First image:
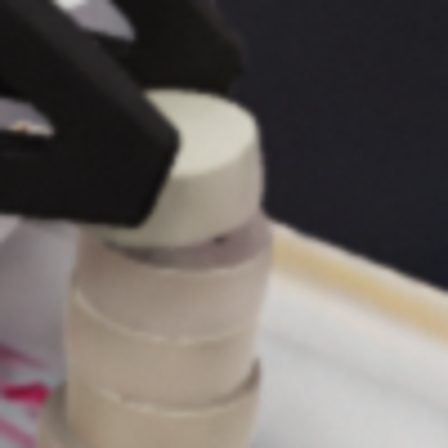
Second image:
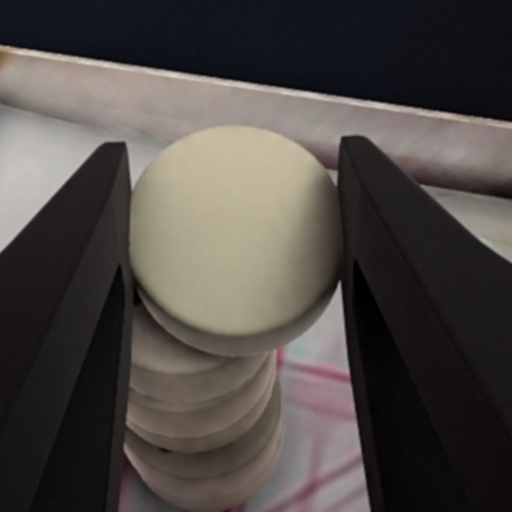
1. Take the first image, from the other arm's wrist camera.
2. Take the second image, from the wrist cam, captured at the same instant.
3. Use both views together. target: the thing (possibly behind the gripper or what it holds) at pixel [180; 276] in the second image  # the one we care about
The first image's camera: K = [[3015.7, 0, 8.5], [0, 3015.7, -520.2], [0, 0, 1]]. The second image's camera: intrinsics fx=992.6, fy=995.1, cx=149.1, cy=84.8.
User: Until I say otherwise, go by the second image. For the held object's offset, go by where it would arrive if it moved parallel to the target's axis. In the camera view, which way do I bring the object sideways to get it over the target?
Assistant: To the left
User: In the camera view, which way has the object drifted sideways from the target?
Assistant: To the right
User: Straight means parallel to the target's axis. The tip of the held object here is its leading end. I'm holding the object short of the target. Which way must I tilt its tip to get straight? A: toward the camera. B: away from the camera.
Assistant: A
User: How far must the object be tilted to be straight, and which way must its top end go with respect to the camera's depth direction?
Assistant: 10 degrees, top end away from the camera
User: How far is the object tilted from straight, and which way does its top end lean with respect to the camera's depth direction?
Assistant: 10 degrees, top end toward the camera
